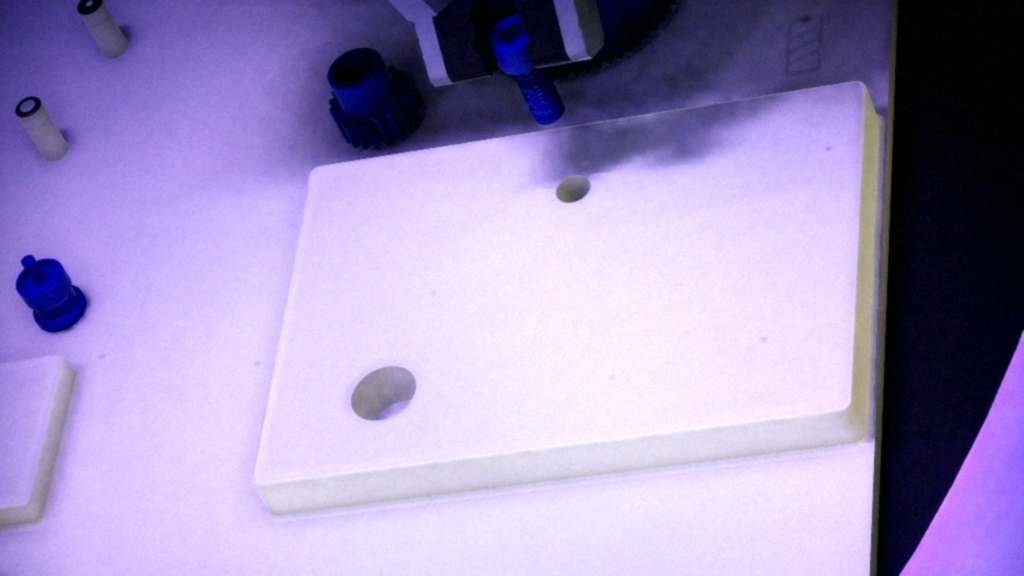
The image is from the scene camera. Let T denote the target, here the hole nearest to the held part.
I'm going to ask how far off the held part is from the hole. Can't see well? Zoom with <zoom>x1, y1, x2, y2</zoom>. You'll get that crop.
<zoom>440, 0, 670, 230</zoom>
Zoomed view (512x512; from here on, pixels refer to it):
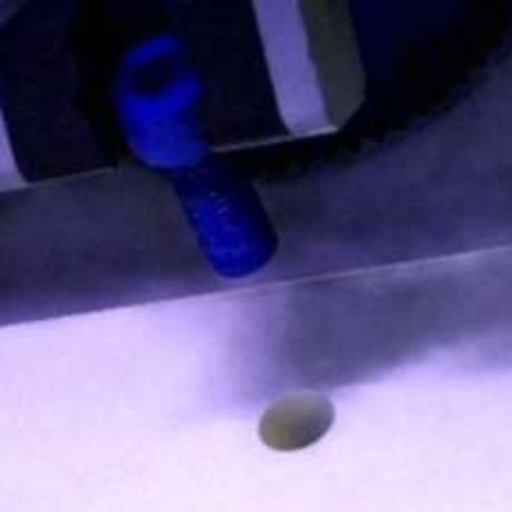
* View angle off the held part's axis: 48 degrees
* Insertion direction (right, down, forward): [0.32, 0.64, 0.70]
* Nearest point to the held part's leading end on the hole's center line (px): (227, 272)
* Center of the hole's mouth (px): (296, 420)
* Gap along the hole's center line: 24.9 mm
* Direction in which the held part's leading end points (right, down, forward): [0.33, 0.63, 0.70]
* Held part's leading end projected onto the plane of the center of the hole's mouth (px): (312, 399)
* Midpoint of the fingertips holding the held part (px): (179, 159)
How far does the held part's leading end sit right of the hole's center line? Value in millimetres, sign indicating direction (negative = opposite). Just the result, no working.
2.6
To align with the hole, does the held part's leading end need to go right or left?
Left
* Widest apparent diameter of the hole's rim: 79 px
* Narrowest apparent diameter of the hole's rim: 54 px
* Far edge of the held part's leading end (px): (232, 228)
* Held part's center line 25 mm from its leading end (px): (168, 96)
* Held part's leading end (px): (243, 250)
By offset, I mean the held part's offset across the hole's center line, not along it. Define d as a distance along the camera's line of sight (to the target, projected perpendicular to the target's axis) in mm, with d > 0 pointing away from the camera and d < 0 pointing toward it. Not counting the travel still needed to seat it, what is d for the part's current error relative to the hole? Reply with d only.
2.0
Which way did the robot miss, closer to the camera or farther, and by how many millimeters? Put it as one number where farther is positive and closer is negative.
+2.0 mm
